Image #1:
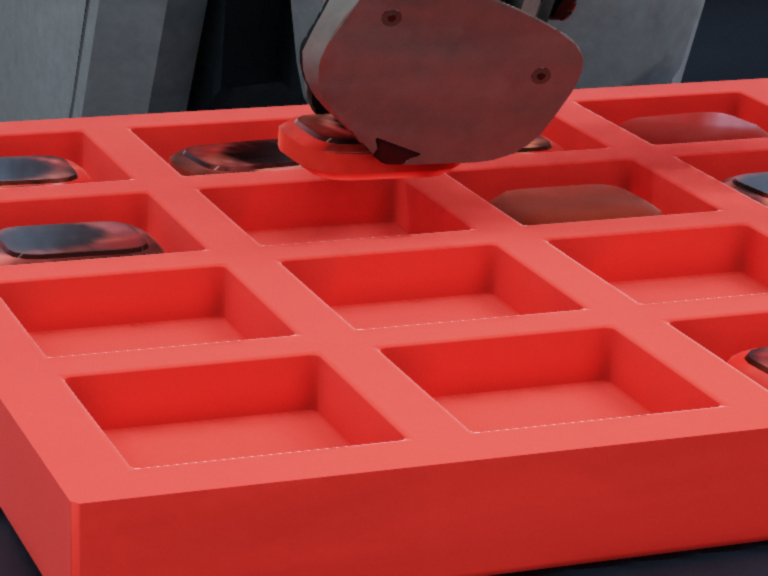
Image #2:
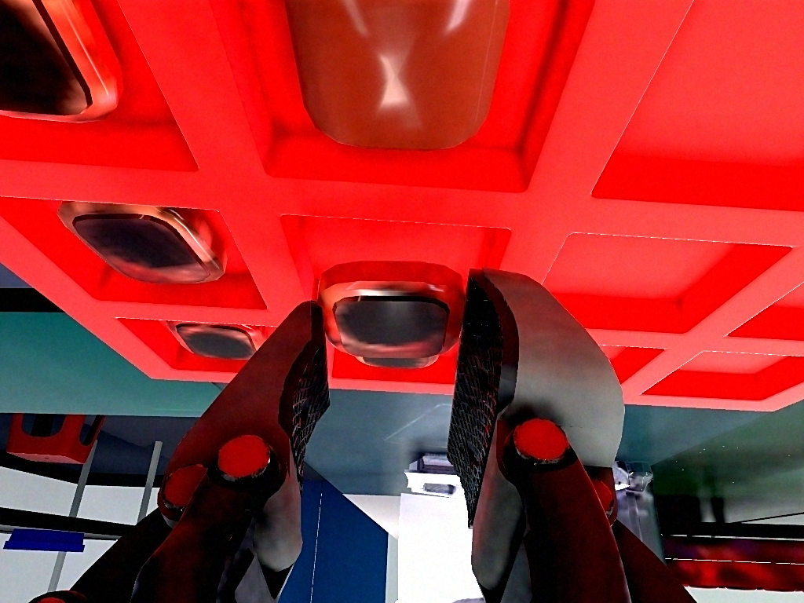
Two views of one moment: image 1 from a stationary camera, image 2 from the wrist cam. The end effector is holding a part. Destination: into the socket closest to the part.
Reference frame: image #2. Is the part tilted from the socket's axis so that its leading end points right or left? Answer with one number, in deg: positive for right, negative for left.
-1
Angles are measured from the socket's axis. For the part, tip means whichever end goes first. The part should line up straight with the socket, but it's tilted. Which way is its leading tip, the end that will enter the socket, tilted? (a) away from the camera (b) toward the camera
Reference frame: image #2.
a
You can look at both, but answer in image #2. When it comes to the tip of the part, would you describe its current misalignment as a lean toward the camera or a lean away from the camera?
Away
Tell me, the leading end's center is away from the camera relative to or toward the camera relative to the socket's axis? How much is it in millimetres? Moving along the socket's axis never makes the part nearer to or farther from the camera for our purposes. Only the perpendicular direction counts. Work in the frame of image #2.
8.9 mm toward
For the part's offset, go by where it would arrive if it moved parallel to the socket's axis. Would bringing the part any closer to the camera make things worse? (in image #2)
Yes
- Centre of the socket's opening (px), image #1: x=332, y=208
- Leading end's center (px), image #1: x=368, y=164
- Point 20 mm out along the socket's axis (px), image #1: x=334, y=124
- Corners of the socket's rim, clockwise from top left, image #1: x=191, y=187, x=396, y=174, x=479, y=229, x=262, y=244
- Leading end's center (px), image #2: x=392, y=296
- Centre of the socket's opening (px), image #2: x=395, y=278
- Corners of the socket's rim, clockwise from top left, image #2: x=278, y=215, x=517, y=226, x=479, y=322, x=309, y=314
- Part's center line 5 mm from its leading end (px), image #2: x=392, y=315
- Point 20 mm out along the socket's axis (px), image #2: x=392, y=349
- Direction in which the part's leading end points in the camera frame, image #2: [0.01, -0.89, 0.46]
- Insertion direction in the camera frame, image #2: [0.04, -0.90, 0.43]
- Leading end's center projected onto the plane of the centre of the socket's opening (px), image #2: x=394, y=261
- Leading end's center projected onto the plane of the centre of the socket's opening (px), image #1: x=367, y=205
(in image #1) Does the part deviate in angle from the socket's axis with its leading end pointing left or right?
Left
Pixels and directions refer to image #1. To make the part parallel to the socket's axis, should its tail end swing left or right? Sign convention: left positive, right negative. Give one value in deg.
2
